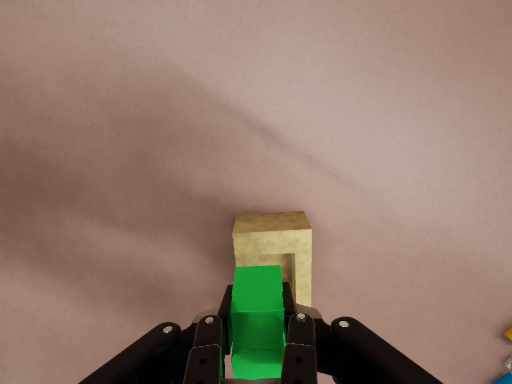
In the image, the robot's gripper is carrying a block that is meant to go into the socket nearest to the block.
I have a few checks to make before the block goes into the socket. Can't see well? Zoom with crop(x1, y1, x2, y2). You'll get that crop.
crop(140, 114, 410, 384)
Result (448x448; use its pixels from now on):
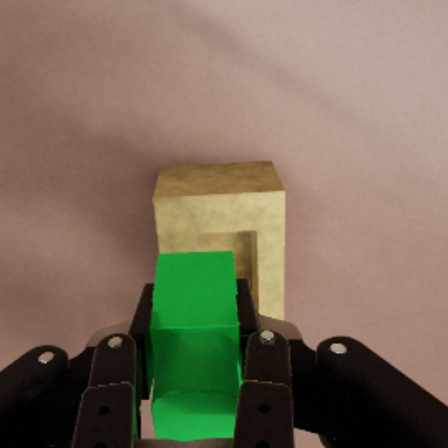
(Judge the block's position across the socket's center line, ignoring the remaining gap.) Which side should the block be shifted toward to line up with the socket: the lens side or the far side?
the far side
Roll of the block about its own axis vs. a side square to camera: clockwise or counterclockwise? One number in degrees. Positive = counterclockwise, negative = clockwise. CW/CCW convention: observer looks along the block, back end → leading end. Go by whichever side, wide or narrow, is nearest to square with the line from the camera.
3.1
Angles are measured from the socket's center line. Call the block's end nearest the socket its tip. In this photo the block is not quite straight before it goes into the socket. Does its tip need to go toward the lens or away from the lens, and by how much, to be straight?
Away from the lens, 5.4°
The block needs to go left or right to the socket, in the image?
Right
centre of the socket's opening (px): (227, 283)
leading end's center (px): (199, 306)
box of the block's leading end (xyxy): [158, 249, 235, 354]
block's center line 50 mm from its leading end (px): (199, 429)
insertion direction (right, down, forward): [0.02, -0.32, 0.95]
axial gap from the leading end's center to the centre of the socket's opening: 28.7 mm
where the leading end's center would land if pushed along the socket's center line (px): (199, 265)
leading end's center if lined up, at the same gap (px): (232, 327)
